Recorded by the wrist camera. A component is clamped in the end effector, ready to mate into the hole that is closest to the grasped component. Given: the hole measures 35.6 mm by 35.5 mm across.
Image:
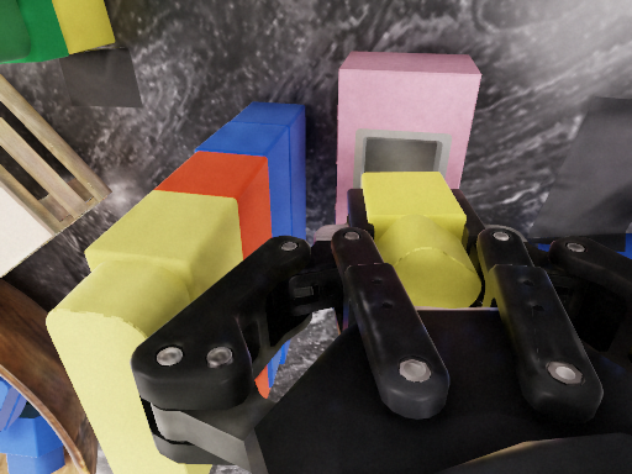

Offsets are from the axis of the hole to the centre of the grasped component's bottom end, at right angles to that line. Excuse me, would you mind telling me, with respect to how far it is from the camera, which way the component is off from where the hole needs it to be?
Too far from the camera

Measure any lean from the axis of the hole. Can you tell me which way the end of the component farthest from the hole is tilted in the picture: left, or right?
Right

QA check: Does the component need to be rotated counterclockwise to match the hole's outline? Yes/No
No

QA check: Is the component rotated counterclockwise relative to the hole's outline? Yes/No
Yes

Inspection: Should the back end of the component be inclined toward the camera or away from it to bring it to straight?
The back end should be inclined 2° away from the camera.

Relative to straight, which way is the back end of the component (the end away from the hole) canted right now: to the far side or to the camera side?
Camera side

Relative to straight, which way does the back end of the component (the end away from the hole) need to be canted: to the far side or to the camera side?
Far side
